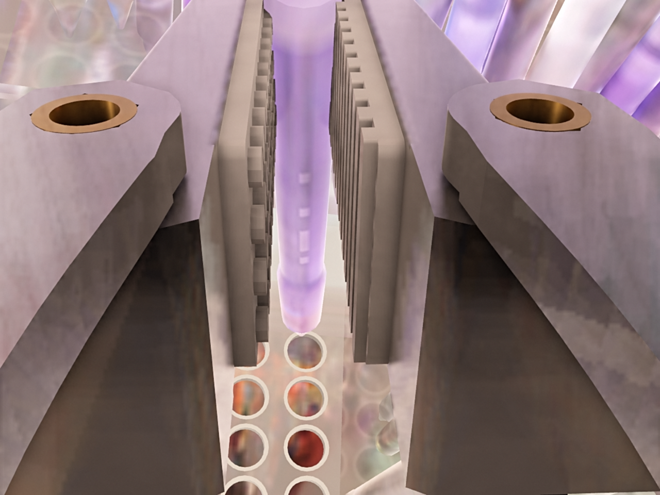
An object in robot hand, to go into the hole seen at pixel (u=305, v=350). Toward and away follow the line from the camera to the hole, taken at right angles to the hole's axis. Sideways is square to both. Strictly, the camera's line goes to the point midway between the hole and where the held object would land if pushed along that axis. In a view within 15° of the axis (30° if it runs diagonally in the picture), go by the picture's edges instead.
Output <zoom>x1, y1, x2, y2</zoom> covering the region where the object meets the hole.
<zoom>220, 280, 350, 410</zoom>
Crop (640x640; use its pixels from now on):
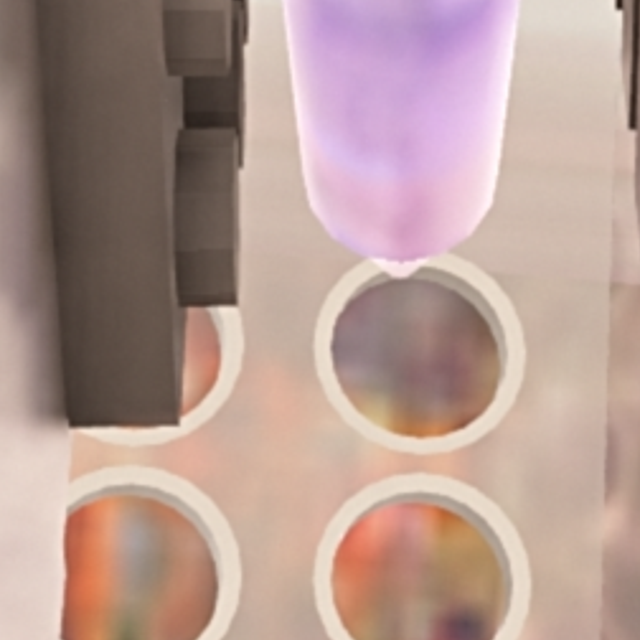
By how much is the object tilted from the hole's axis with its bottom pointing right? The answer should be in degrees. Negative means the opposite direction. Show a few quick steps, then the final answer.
Bottom at (400, 266)
30 mm back along its center line: (400, 74)
If it were straight, that would be at (489, 78)
The difference has a component of 81.0 px left
At about 19.95 px/mm, that's 81.0 / 19.95 = 4.1 mm
Its tail end leans asin(4.1 / 30) = 8° that way, so its bottom points right
So: 8
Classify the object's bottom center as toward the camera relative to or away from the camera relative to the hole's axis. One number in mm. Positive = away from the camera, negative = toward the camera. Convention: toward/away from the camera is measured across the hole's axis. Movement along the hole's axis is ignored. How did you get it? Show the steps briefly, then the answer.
Bottom at (400, 266), hole at (420, 349)
Gap along the axis ≈ 25.2 mm
Pushed straight in, it lands at (340, 390)
Its miss has a component of 72.6 px toward the camera
Scale that way ≈ 14.95 px/mm
Offset = 72.6 / 14.95 = 4.9 mm
So: -4.9
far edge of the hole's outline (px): (458, 273)
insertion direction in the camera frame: [-0.18, 0.42, 0.89]
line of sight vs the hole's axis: 19 degrees
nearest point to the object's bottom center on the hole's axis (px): (487, 222)
